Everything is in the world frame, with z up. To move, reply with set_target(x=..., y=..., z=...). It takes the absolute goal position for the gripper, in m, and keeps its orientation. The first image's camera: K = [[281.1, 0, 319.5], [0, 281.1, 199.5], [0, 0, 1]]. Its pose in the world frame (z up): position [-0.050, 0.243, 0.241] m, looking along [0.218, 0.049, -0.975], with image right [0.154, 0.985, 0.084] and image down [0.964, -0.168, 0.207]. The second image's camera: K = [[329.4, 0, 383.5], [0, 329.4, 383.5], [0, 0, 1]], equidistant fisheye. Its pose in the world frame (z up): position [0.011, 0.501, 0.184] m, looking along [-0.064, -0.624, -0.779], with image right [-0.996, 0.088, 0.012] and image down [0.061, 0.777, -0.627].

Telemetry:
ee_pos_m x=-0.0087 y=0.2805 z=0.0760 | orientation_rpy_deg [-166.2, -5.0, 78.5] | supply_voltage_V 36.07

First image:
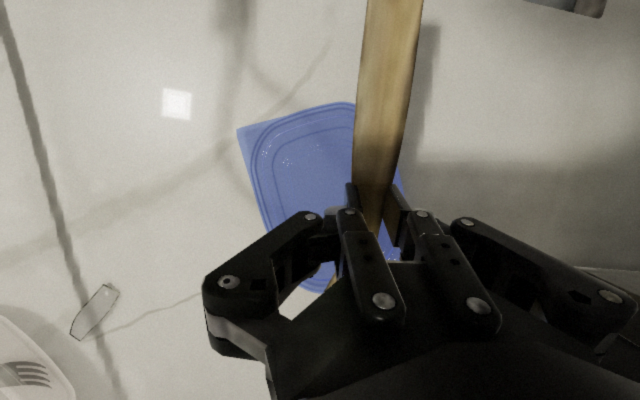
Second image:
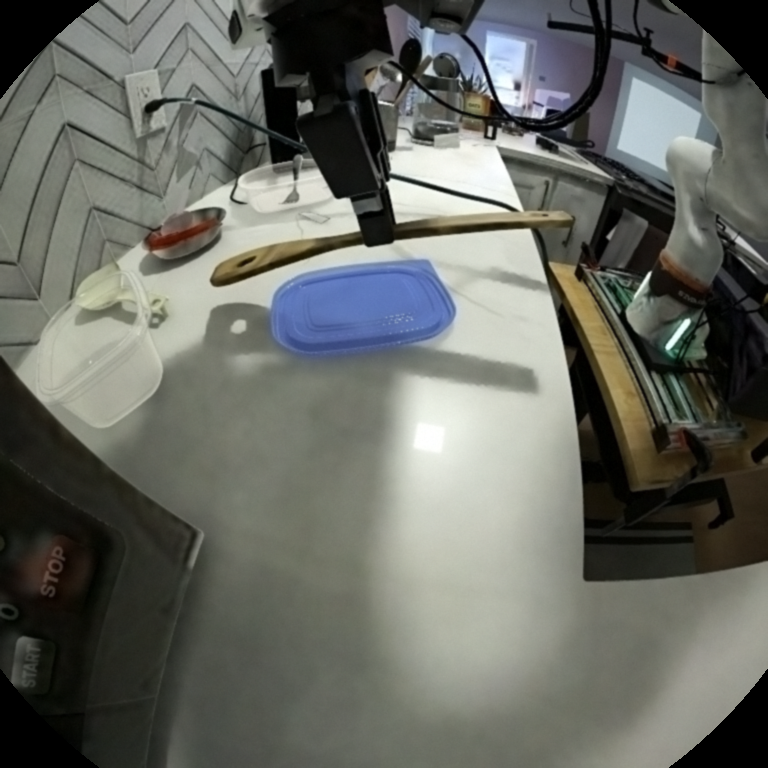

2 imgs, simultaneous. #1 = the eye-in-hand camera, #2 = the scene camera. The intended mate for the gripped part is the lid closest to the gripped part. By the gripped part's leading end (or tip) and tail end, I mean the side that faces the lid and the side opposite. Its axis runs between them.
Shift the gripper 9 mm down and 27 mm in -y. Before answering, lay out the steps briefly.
Now at x=-0.0087 y=0.2805 z=0.0760
Move by x=0.0000 y=-0.0270 z=-0.0090
x: -0.0087 + 0.0000 = -0.0087
y: 0.2805 - 0.0270 = 0.2535
z: 0.0760 - 0.0090 = 0.0670
Answer: set_target(x=-0.0087, y=0.2535, z=0.0670)
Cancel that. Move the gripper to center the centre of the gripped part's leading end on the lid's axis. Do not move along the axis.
set_target(x=-0.0062, y=0.2649, z=0.0760)
